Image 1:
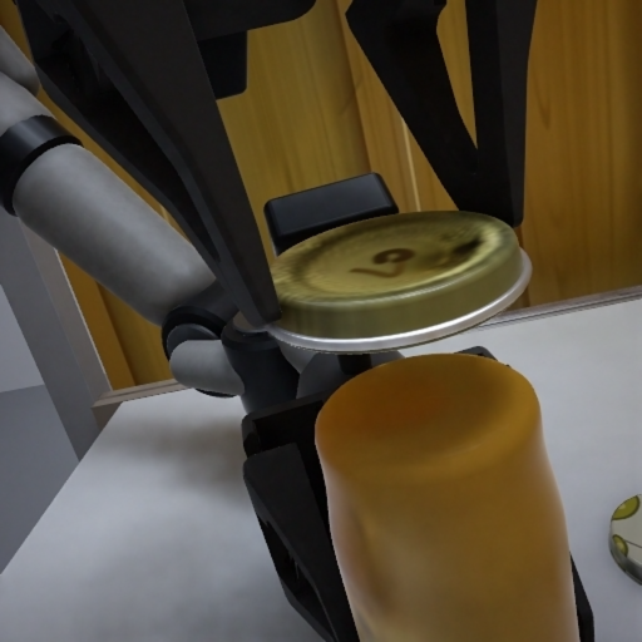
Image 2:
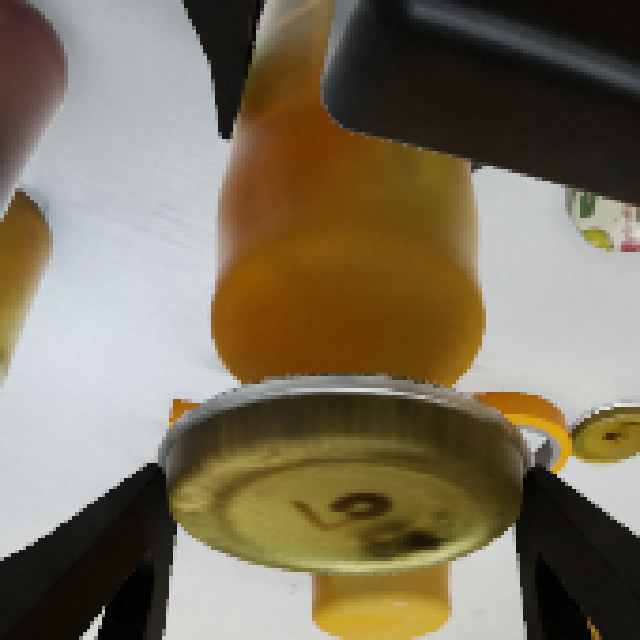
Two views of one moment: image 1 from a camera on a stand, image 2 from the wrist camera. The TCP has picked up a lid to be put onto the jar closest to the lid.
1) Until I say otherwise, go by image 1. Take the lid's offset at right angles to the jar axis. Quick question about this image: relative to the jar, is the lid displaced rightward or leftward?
It's displaced leftward.

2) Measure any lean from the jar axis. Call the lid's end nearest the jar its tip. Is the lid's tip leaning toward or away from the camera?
It's leaning away from the camera.

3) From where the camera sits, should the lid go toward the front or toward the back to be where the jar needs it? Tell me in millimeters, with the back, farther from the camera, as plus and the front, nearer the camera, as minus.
-2 mm

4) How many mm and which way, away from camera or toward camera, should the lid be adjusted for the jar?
2 mm toward the camera.
